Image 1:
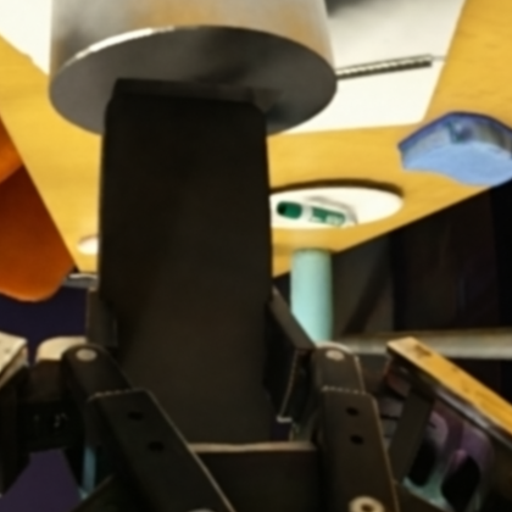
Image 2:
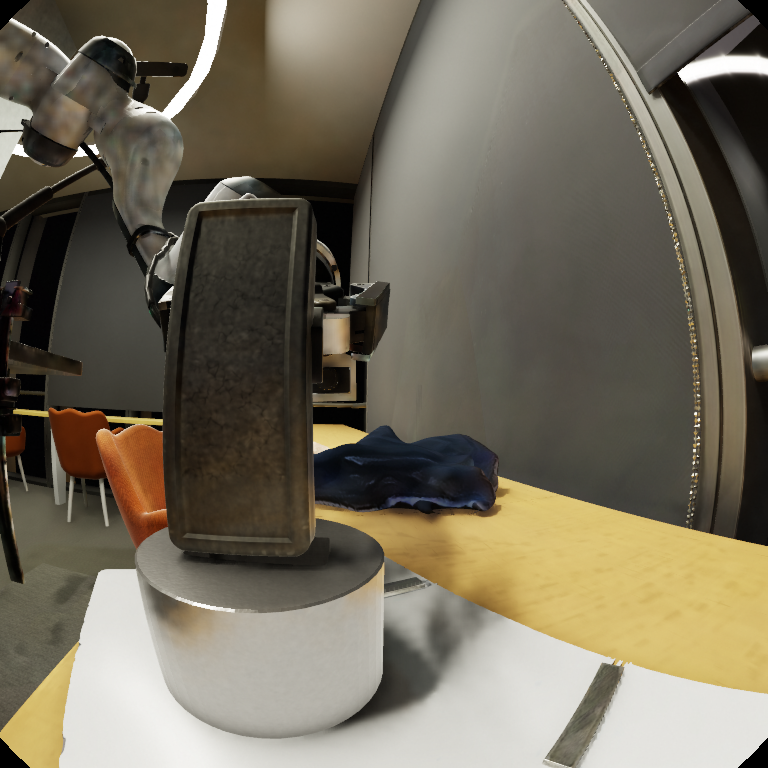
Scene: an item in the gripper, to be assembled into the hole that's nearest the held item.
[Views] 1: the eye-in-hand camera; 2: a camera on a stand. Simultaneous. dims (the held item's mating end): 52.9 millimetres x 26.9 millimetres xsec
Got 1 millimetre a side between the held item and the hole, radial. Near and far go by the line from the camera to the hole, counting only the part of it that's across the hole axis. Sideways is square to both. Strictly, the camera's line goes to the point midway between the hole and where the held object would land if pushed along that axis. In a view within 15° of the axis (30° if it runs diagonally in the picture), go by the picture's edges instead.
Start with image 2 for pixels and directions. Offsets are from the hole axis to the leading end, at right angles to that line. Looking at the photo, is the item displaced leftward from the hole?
Yes

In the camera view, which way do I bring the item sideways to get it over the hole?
To the right

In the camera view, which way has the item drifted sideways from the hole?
To the left

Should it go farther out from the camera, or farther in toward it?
Farther out from the camera, 4 mm.

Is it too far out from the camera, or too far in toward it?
Too far in toward the camera, 4 mm.

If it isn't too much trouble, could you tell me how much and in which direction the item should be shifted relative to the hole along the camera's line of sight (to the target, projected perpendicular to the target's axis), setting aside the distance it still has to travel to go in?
4 mm away from the camera

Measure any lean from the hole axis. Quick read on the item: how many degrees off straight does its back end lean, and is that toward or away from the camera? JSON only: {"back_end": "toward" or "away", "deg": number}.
{"back_end": "away", "deg": 2}
